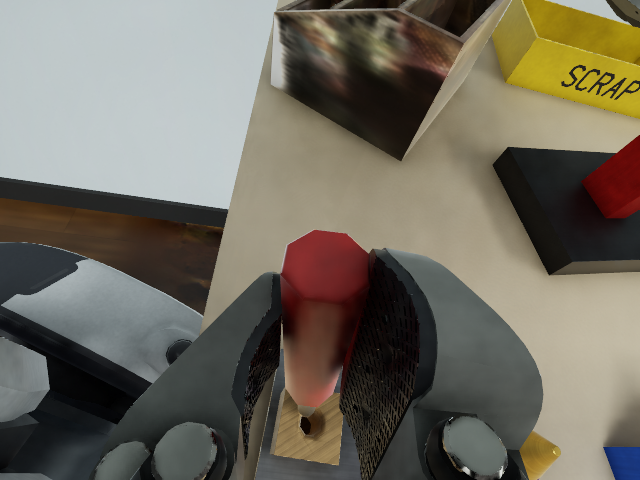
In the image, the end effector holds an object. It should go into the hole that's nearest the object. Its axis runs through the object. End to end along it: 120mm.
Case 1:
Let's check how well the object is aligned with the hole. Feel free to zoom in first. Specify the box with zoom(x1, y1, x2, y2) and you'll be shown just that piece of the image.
zoom(250, 350, 350, 450)
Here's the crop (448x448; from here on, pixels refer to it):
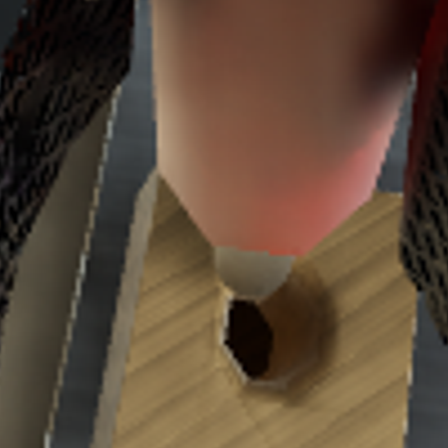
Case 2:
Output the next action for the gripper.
Swing the object's back end 7 degrees right and 7 degrees down in the image, pivoting on its leading end. Move the object 2.9 mm right and 6.6 mm down in the image. Then guide it straight in.
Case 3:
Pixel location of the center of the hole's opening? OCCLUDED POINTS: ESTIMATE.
x=275, y=326
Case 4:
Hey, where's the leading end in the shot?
x=253, y=255
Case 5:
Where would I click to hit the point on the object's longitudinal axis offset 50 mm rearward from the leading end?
x=274, y=104
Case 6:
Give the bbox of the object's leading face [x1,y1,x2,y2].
[213, 213, 292, 299]
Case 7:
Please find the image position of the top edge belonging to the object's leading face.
x=253, y=212
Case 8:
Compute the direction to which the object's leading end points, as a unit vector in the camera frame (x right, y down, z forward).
[-0.07, 0.63, 0.77]
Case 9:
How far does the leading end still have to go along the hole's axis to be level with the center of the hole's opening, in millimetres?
Unclear from nearly end-on: roughly 0 to 19 mm. A side view would help.
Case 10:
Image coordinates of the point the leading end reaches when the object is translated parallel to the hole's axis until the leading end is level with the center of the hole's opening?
x=250, y=257
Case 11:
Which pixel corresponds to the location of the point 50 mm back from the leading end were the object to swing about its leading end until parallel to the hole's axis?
x=346, y=190
